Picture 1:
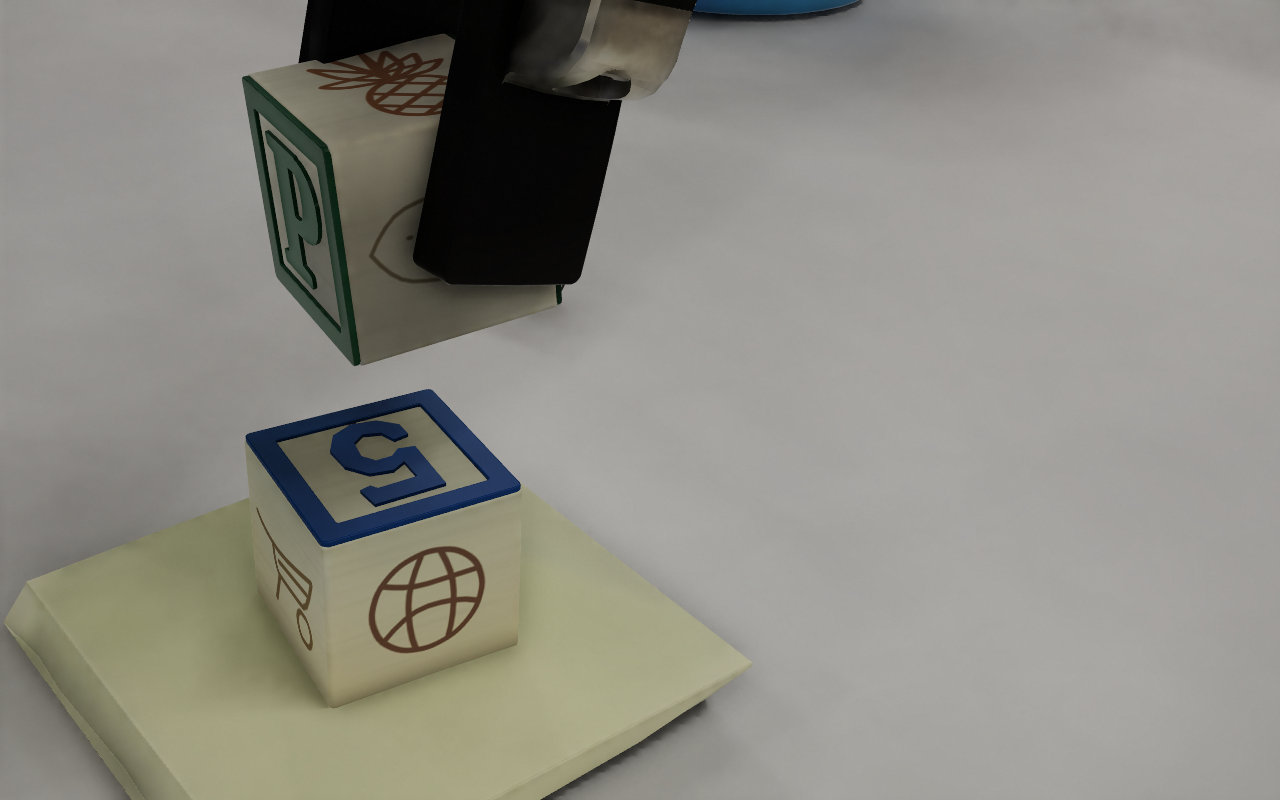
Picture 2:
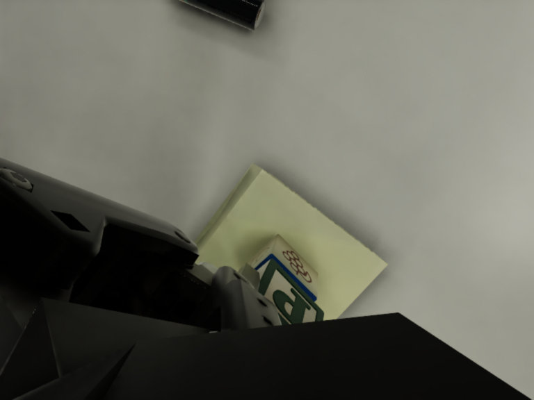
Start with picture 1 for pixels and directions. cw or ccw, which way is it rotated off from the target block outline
cw
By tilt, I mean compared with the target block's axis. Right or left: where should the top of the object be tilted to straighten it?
right
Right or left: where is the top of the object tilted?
left
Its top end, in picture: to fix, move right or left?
right
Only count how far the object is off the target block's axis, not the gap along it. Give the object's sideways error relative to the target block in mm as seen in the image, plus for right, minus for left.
+5.4 mm
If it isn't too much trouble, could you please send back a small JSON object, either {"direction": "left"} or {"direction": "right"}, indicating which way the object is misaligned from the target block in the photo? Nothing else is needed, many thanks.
{"direction": "right"}
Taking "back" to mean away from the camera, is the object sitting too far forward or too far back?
too far back
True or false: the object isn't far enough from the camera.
False
